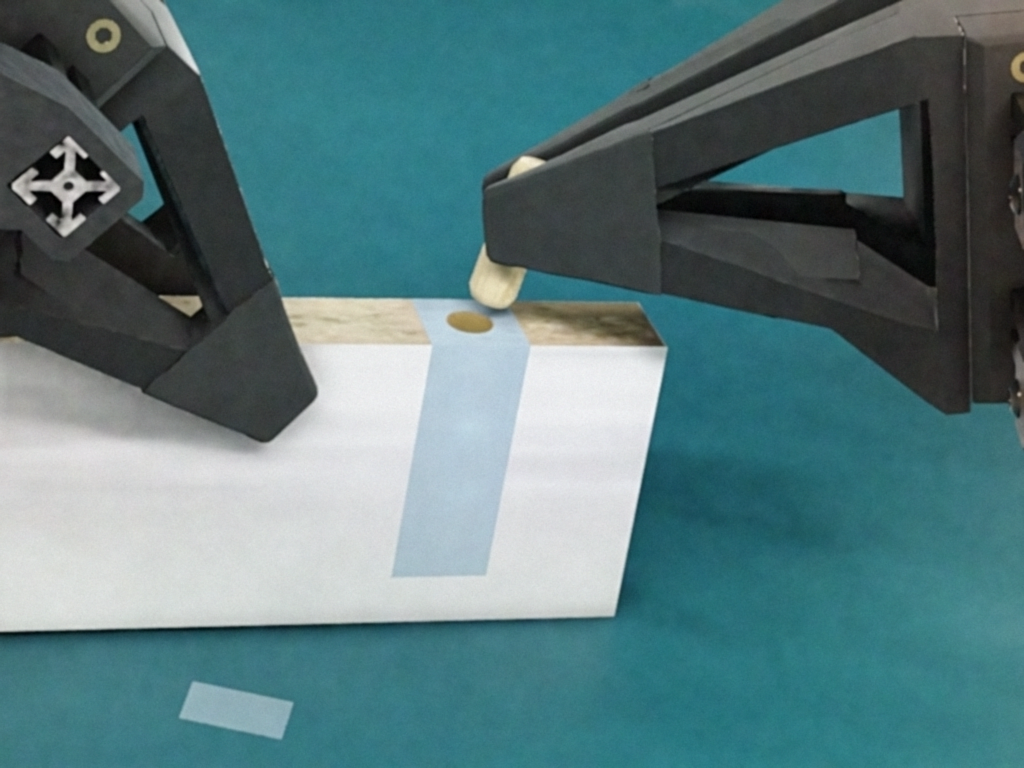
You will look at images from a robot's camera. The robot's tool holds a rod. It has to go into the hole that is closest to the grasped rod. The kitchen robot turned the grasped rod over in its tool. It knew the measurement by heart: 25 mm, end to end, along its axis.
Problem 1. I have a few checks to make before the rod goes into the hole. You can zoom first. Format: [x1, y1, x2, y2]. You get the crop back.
[390, 240, 540, 390]
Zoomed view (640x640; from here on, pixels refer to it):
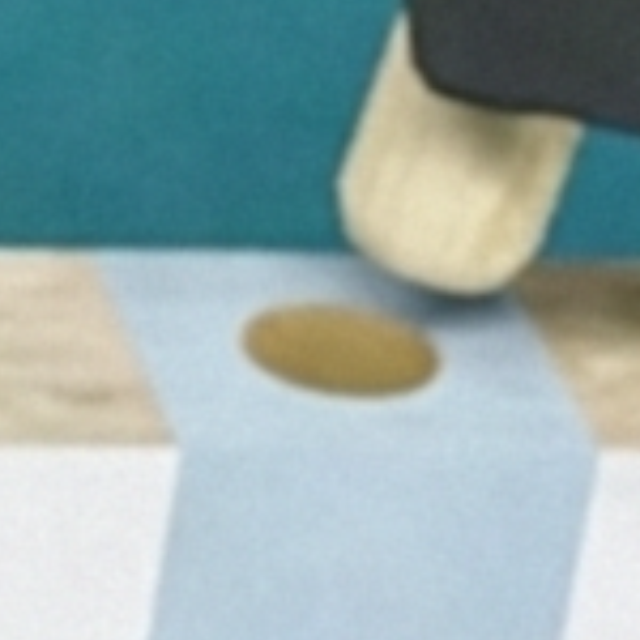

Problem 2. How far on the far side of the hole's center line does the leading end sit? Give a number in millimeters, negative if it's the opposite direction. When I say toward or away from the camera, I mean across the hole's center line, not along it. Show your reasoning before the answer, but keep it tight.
Leading end at (424, 252), hole at (340, 351)
Gap along the axis ≈ 2.9 mm
Pushed straight in, it lands at (414, 317)
Its miss has a component of 44.4 px away from the camera
Scale that way ≈ 11.52 px/mm
Offset = 44.4 / 11.52 = 3.9 mm
Final answer: 3.9

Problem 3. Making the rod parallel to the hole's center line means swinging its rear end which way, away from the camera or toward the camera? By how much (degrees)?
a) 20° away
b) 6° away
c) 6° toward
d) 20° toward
c

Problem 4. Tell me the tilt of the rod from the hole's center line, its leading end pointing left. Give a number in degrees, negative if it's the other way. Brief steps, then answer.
Leading end at (424, 252)
10 mm back along its center line: (508, 25)
If it were straight, that would be at (458, 23)
The difference has a component of 50.3 px right
At about 25.79 px/mm, that's 50.3 / 25.79 = 2.0 mm
Its rear end leans asin(2.0 / 10) = 12° that way, so its leading end points left
Final answer: 12
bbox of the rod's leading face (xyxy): [328, 204, 520, 300]
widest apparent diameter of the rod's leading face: 203 px
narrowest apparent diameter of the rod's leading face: 68 px
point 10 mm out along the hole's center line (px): (373, 122)
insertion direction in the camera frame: [-0.13, 0.87, 0.47]
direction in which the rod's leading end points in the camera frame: [-0.33, 0.87, 0.36]
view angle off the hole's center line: 63°
